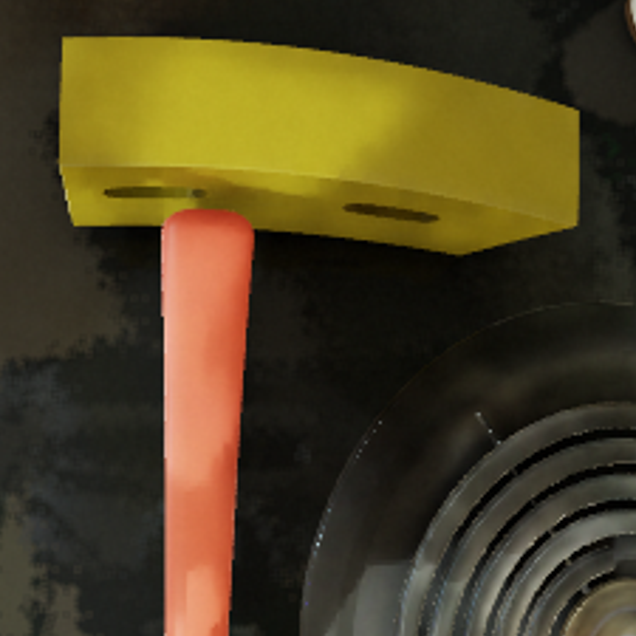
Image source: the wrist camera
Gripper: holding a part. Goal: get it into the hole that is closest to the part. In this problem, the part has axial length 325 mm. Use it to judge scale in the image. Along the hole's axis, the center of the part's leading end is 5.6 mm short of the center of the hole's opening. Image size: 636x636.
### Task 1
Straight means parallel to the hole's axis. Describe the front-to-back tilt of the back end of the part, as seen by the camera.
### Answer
Leaning toward the camera

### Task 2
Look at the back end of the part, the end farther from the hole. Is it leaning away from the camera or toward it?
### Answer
Toward it

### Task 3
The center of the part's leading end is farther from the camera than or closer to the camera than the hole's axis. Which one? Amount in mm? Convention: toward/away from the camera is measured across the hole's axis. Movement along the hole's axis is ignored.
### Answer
Hard to tell from this view: probably between 11 mm closer and 1 mm farther. I'd look again from closer, or from another side.
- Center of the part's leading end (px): [208, 211]
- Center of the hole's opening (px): [155, 192]
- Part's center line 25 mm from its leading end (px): [205, 314]
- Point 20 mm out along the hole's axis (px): [154, 273]
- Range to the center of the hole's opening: 19.6 cm
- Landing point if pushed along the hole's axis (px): [208, 188]
